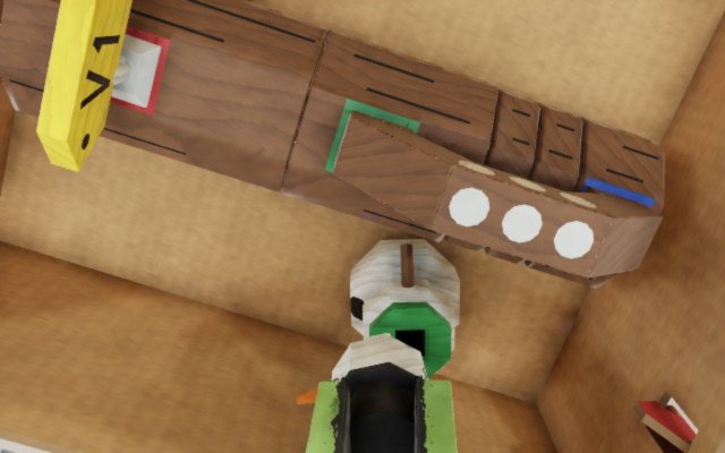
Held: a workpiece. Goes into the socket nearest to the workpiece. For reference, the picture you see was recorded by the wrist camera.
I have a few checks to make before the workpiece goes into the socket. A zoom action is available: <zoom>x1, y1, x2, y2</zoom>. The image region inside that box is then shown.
<zoom>300, 250, 470, 420</zoom>
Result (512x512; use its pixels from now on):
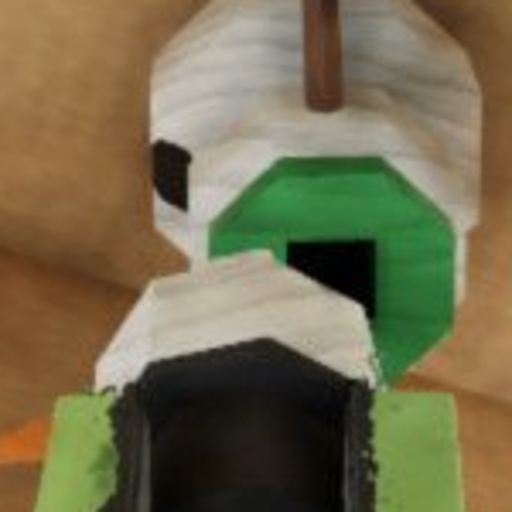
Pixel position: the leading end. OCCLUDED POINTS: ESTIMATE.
[240, 277]
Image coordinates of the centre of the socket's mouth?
[332, 286]
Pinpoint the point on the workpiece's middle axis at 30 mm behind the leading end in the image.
[244, 473]
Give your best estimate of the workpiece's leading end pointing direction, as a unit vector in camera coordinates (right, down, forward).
[0.01, -0.38, 0.93]
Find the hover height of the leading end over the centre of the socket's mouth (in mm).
8.5 mm
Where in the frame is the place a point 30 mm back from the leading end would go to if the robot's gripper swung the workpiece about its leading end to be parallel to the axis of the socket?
[247, 450]
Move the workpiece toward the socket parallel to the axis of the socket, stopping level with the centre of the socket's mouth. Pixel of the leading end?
[238, 237]
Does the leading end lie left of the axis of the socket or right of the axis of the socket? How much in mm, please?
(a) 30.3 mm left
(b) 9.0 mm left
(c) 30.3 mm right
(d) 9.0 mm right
b
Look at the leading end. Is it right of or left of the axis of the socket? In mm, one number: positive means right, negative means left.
-9.0
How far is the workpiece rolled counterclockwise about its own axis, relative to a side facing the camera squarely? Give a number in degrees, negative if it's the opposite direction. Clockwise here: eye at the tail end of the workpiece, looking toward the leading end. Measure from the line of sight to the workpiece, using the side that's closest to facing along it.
+13
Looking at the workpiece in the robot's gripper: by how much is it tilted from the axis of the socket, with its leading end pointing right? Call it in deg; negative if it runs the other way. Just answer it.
+1
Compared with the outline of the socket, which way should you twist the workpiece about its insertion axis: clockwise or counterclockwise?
Twist it clockwise.
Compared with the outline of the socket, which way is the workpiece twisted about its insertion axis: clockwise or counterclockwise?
It's twisted counterclockwise.
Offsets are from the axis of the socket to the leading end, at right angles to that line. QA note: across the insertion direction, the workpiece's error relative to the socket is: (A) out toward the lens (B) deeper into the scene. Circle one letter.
A
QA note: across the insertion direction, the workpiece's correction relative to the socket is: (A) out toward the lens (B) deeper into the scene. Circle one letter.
B
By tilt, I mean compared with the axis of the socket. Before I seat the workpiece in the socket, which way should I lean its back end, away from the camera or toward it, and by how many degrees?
Toward the camera, by 4 degrees.
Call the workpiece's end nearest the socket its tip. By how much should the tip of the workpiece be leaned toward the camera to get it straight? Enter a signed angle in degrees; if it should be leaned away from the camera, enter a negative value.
-4°
